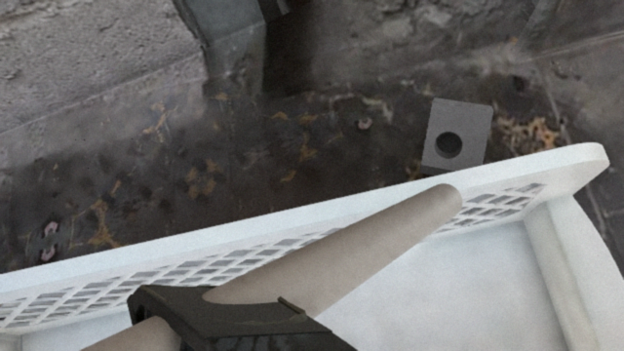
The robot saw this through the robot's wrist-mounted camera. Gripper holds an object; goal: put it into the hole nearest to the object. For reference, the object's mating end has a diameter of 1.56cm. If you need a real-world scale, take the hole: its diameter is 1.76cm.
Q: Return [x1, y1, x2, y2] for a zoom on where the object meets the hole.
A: [350, 110, 530, 290]
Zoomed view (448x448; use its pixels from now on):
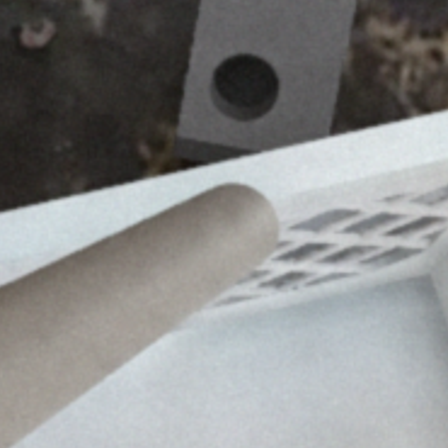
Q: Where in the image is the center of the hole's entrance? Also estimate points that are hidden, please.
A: [244, 87]
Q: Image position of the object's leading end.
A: [234, 227]
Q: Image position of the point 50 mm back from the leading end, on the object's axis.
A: [140, 283]
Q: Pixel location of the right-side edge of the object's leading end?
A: [279, 232]
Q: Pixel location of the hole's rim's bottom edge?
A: [241, 121]
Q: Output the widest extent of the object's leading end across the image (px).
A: 91 px
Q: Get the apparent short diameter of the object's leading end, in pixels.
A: 86 px
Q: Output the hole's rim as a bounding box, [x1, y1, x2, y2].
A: [209, 54, 279, 121]
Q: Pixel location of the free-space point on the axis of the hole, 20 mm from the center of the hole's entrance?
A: [241, 101]
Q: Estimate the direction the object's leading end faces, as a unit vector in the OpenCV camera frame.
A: [0.48, -0.12, 0.87]
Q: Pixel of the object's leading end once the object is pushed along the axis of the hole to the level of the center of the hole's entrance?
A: [252, 99]
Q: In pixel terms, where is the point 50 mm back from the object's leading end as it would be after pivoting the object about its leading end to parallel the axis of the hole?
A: [220, 325]
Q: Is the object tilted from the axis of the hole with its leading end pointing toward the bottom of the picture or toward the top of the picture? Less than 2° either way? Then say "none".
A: Down
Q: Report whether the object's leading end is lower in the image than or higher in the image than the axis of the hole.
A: Lower
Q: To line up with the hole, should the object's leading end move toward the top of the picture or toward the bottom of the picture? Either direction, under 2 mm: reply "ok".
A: Up
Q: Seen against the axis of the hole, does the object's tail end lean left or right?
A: Left
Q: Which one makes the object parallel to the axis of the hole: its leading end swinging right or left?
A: Left
